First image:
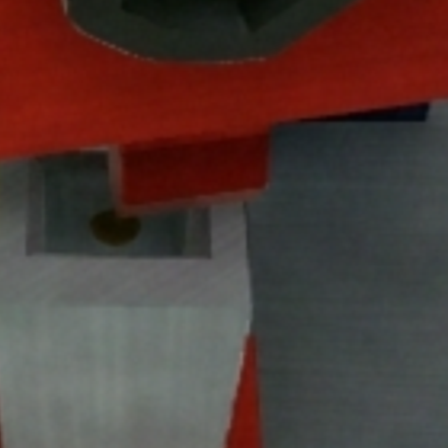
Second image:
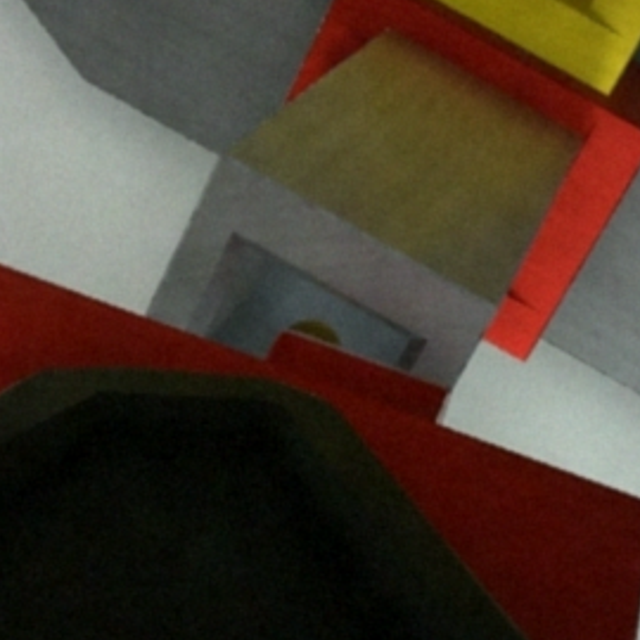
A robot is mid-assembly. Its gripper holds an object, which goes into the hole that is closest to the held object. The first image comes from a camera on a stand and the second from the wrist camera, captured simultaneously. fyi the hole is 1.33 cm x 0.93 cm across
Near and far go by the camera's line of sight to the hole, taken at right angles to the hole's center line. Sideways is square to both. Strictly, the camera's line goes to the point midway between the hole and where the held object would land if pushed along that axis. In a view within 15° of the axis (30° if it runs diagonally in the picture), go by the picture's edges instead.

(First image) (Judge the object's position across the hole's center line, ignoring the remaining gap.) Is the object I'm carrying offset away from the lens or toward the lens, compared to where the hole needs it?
It's offset away from the lens.
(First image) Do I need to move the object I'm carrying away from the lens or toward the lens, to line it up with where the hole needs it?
I need to move it toward the lens.
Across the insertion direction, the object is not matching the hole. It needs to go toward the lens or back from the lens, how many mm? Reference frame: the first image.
Toward the lens, 1 mm.
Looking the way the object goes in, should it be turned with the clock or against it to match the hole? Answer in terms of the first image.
With it
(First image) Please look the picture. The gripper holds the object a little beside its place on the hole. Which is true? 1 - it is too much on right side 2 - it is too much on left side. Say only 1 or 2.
1
